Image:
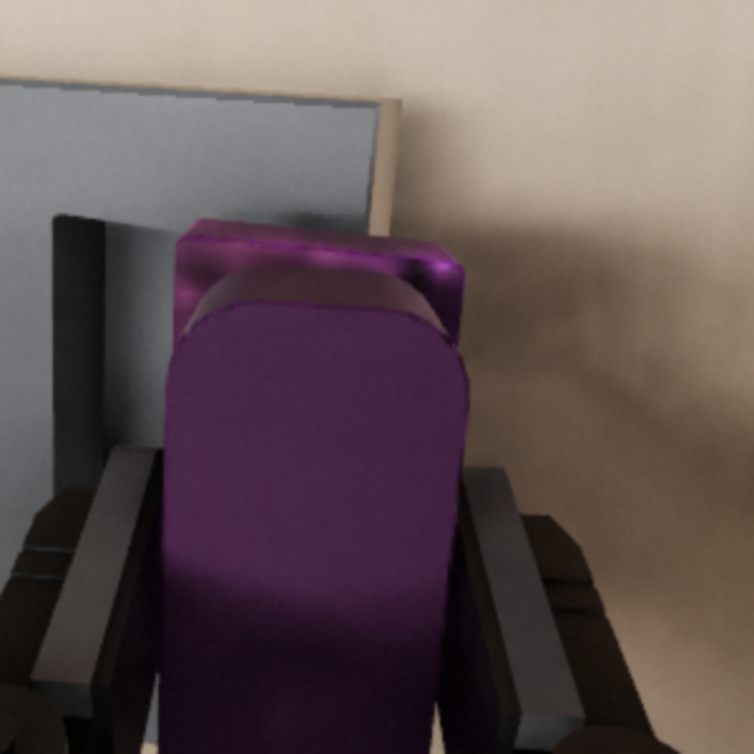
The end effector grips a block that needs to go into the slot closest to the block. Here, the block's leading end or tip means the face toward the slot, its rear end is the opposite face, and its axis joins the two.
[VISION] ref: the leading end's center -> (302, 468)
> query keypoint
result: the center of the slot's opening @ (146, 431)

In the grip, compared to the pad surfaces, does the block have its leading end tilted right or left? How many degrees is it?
0°

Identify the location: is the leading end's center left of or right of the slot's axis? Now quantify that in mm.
28.3 mm right

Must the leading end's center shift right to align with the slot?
No

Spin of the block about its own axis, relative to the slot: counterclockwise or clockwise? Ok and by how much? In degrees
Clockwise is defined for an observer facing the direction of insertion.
1° counterclockwise

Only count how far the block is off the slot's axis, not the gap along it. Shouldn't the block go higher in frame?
No

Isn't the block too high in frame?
Yes
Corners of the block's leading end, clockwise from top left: (192, 217), (447, 231), (401, 689), (178, 672)
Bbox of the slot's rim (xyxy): [51, 213, 258, 633]
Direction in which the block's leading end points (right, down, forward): [0.07, -0.26, 0.96]

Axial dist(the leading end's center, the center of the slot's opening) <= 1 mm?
No
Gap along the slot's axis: 15.6 mm
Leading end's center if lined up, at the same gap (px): (107, 469)
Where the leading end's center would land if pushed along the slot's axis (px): (323, 428)
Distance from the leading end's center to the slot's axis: 28.5 mm
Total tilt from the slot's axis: 11°
